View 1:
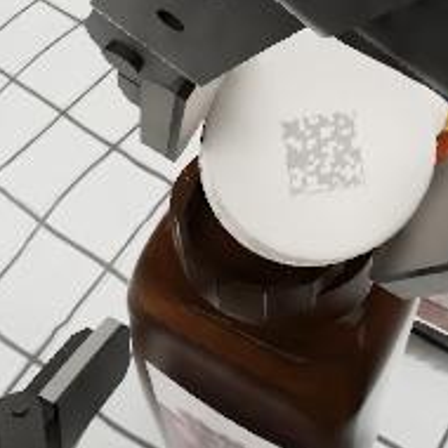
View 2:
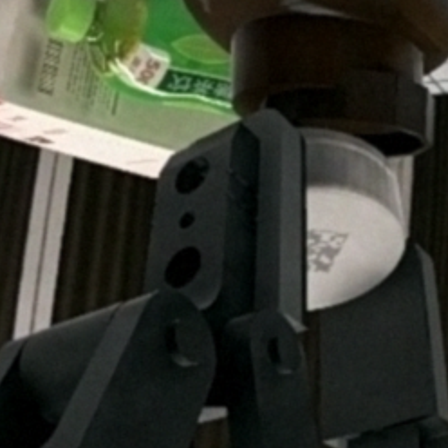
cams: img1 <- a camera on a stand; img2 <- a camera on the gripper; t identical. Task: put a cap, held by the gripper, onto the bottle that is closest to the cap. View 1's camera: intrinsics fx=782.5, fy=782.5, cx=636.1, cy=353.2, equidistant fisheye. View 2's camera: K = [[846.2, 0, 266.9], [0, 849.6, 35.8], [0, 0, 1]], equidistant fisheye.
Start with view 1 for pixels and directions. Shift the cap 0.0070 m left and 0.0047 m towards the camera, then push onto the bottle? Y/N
No. Tilt the cap's rear end 7° left and 31° away from the camera, pivoting on its leading end. Then make that move, and push it straight on.
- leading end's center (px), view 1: (310, 152)
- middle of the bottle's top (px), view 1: (266, 213)
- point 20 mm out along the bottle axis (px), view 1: (270, 138)
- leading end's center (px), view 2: (293, 200)
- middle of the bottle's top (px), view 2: (344, 140)
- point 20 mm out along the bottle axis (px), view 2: (335, 247)
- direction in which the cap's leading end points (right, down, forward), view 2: [-0.06, -0.64, 0.77]
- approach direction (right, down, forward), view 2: [0.10, -0.94, 0.33]
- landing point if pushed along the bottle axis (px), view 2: (299, 137)
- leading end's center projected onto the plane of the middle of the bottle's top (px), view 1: (305, 194)

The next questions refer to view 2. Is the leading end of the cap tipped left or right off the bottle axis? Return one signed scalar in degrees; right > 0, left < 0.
-9

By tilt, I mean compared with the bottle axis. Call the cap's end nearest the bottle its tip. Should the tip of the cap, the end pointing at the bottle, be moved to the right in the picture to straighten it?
Yes

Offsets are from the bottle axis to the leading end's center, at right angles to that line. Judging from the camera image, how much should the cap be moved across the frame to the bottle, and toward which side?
8.4 mm toward the right

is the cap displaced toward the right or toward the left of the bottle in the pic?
toward the left
